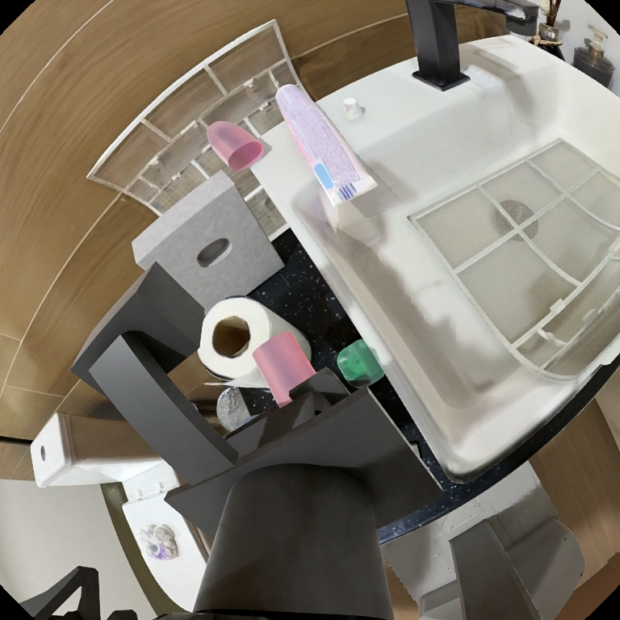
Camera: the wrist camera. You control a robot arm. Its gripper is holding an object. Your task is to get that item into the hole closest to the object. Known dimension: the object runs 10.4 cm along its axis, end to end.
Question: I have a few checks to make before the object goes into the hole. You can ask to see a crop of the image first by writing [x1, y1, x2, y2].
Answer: [110, 220, 380, 490]
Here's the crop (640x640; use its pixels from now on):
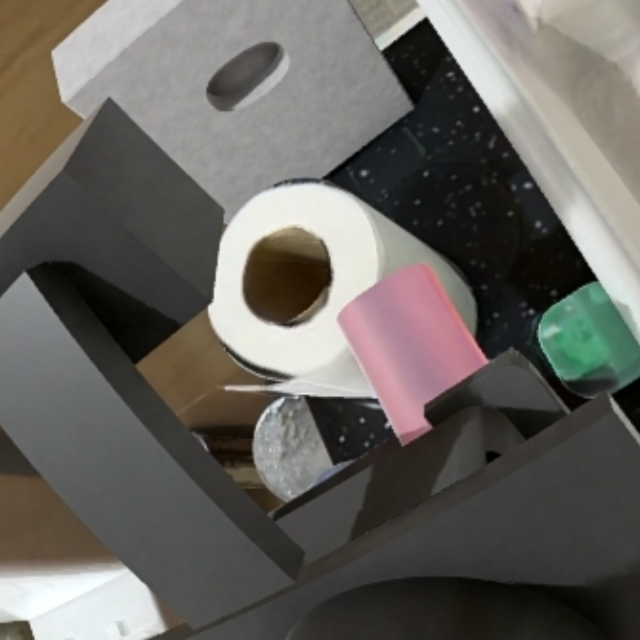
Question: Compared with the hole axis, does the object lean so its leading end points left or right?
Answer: Right
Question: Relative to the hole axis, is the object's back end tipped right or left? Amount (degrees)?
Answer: Left, 4°
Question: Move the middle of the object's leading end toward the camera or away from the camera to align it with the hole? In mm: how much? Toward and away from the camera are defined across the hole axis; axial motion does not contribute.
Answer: Away, 4.9 mm
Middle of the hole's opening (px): [248, 77]
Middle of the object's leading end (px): [384, 297]
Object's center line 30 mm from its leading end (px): [429, 376]
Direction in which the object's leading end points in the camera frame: [-0.50, -0.73, 0.47]
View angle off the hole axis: 42°
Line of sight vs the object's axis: 64°
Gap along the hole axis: 124.4 mm
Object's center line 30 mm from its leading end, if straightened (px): [434, 372]
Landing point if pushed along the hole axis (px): [244, 69]
